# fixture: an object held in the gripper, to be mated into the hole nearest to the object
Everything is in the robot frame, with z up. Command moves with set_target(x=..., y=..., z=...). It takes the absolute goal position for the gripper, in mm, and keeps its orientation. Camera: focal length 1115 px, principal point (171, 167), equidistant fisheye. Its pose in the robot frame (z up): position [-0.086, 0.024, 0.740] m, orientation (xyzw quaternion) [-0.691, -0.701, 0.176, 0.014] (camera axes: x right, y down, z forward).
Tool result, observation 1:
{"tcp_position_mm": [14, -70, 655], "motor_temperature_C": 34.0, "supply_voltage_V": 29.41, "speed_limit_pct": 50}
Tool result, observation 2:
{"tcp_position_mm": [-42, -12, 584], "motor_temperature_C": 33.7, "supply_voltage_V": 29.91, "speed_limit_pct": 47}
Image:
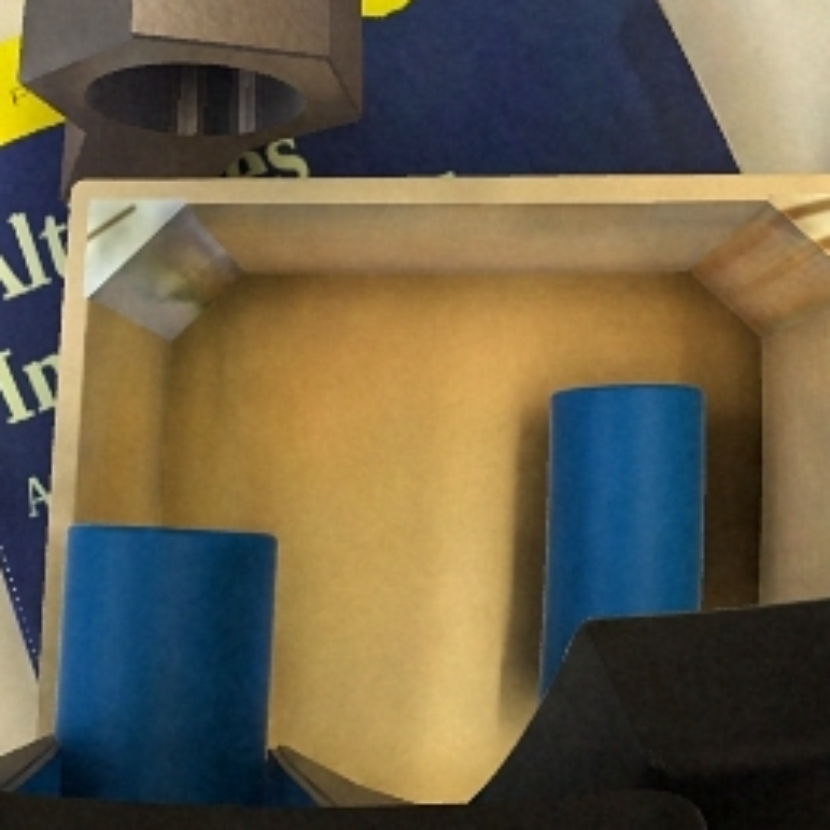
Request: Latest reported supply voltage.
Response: 29.91 V

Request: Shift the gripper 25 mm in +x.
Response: set_target(x=-17, y=-12, z=584)
